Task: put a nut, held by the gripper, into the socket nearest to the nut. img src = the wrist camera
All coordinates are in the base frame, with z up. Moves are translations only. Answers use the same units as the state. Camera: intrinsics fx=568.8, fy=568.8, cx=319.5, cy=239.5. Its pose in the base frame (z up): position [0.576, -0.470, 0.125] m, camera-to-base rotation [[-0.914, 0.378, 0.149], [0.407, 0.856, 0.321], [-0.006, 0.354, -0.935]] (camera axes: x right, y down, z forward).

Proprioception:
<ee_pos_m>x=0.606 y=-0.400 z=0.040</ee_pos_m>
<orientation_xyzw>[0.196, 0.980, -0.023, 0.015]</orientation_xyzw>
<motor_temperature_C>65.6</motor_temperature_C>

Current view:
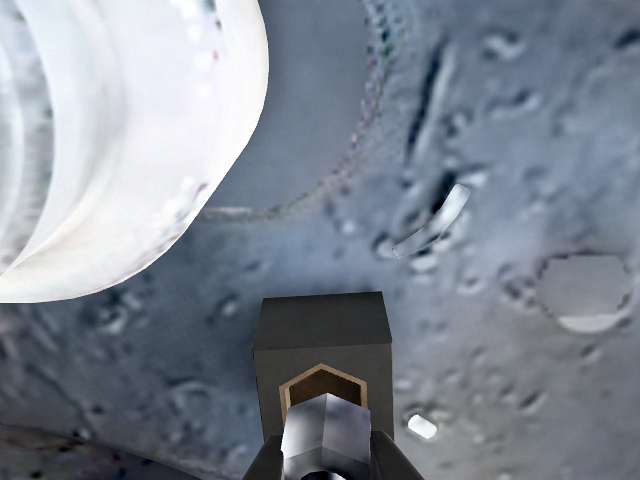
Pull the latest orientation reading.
[0.196, 0.980, -0.023, 0.015]

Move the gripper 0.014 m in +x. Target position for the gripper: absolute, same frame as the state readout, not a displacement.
x=0.620 y=-0.400 z=0.040

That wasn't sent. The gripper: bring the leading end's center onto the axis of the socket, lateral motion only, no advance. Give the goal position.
x=0.610 y=-0.393 z=0.040
